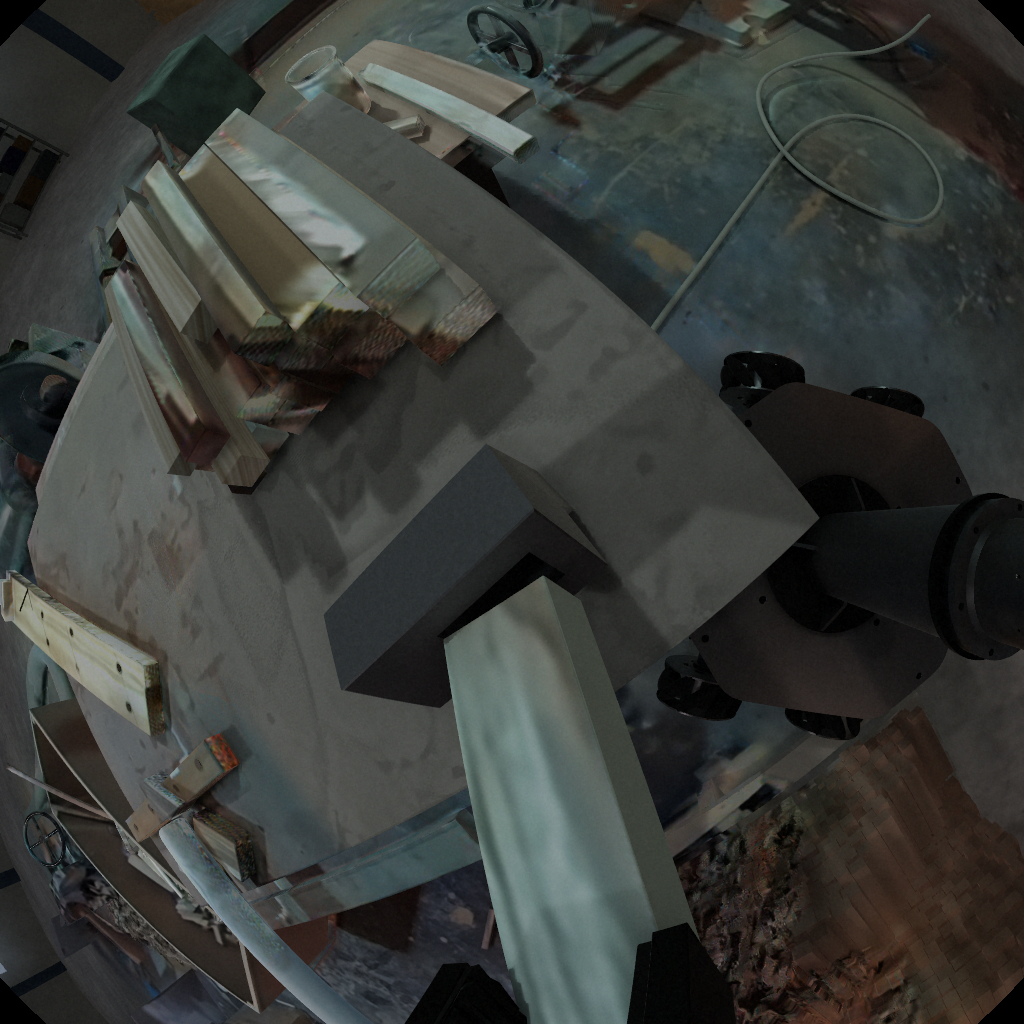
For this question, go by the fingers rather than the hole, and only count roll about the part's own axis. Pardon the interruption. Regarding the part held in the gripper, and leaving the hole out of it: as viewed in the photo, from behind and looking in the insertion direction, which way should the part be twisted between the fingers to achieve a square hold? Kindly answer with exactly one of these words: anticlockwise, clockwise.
clockwise
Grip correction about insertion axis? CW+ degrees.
+7°
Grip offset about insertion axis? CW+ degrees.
-7°
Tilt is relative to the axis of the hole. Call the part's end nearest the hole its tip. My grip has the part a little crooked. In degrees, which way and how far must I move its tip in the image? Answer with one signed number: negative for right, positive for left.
12°
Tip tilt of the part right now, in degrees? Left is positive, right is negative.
-12°
